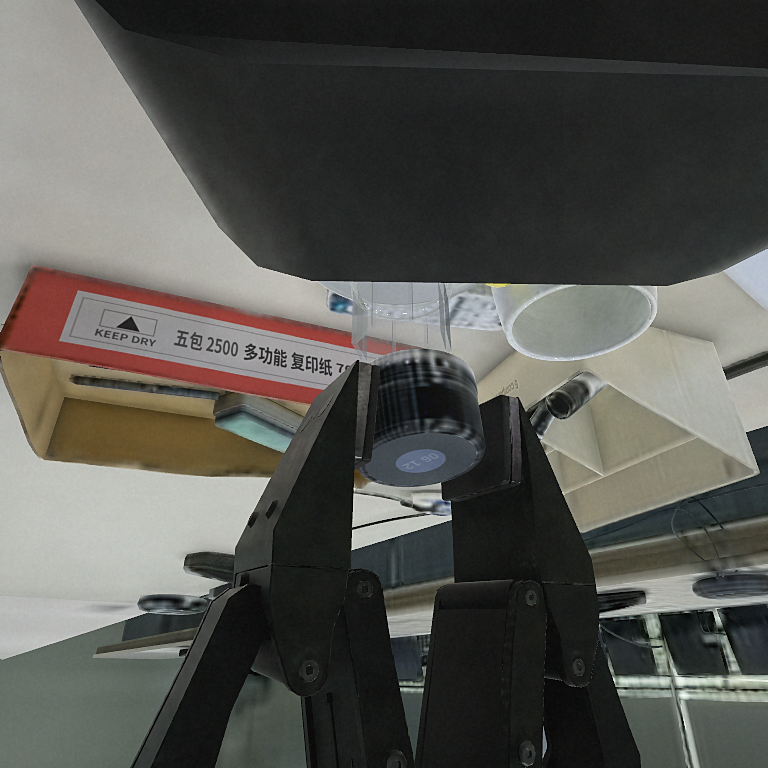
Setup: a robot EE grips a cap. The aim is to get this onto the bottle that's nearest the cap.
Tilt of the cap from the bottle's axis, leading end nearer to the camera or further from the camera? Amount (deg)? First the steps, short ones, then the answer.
If it were straight, the cap would be seen about 63° from end-on
It's seen about 56° from end-on
Its back end leans 63 - 56 = 7° nearer to the camera, so its leading end points further from the camera
So: 7 degrees further

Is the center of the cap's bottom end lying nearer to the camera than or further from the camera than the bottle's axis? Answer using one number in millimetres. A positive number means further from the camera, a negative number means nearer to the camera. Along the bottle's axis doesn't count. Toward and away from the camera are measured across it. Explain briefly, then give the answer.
Leading end at [410, 387], bottle at [401, 347]
Gap along the axis ≈ 12.9 mm
Pushed straight on, it lands at [409, 343]
Its miss has a component of 3.8 px nearer to the camera
Scale that way ≈ 2.02 px/mm
Offset = 3.8 / 2.02 = 1.9 mm
So: -1.9

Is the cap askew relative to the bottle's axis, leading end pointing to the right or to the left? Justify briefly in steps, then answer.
Leading end at [410, 387]
20 mm back along its center line: [420, 460]
If it were straight, that would be at [412, 465]
The difference has a component of 7.8 px to the right
At about 4.37 px/mm, that's 7.8 / 4.37 = 1.8 mm
Its back end leans asin(1.8 / 20) = 5° that way, so its leading end points to the left
So: Left

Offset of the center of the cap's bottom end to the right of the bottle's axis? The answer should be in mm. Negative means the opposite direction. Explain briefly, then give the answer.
Leading end at [410, 387], bottle at [401, 347]
Gap along the axis ≈ 12.9 mm
Pushed straight on, it lands at [409, 343]
Its miss has a component of 7.4 px to the right
Scale that way ≈ 3.86 px/mm
Offset = 7.4 / 3.86 = 1.9 mm
So: 1.9

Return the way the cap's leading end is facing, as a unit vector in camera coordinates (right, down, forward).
[-0.09, -0.82, 0.57]
